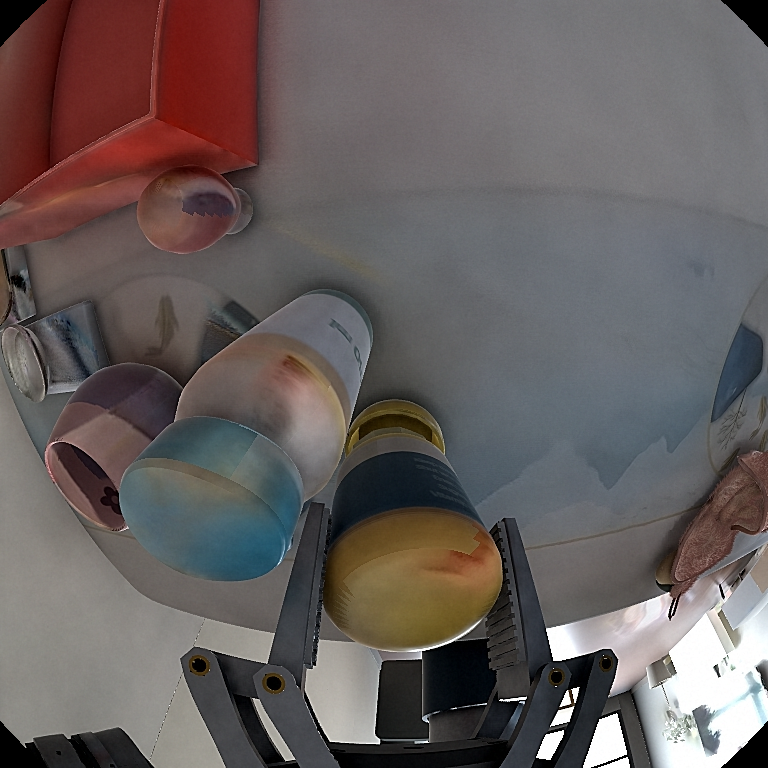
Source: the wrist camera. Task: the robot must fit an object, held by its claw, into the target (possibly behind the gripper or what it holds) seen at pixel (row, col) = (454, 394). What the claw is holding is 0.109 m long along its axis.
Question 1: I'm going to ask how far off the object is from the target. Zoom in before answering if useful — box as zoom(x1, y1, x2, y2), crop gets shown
zoom(240, 350, 580, 690)
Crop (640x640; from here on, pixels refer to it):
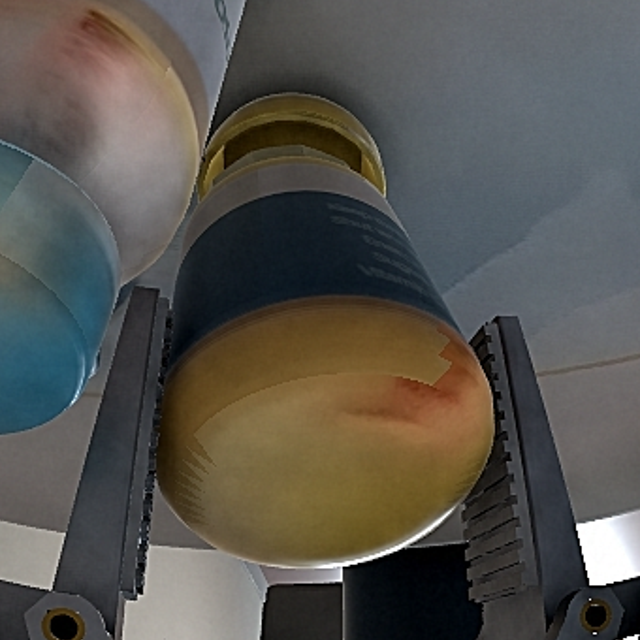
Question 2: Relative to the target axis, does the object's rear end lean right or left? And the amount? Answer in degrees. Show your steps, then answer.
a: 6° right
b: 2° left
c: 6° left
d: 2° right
Leading end at (286, 226)
50 mm back along its center line: (301, 315)
If it were straight, that would be at (278, 348)
The difference has a component of 20.3 px right
At about 4.11 px/mm, that's 20.3 / 4.11 = 4.9 mm
Its rear end leans asin(4.9 / 50) = 6° that way, so its leading end points left
Answer: a
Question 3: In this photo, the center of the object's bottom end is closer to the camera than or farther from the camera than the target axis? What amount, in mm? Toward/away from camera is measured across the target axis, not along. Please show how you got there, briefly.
Leading end at (286, 226), target at (290, 196)
Gap along the axis ≈ 12.9 mm
Pushed straight in, it lands at (287, 201)
Its miss has a component of 5.8 px farther from the camera
Scale that way ≈ 2.49 px/mm
Offset = 5.8 / 2.49 = 2.3 mm
Answer: 2.3 mm farther
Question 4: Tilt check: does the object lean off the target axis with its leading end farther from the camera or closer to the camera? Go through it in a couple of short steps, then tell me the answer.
If it were straight, the object would be seen about 38° from end-on
It's seen about 26° from end-on
Its rear end leans 38 - 26 = 12° closer to the camera, so its leading end points farther from the camera
Answer: Farther
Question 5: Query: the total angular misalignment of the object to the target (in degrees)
14
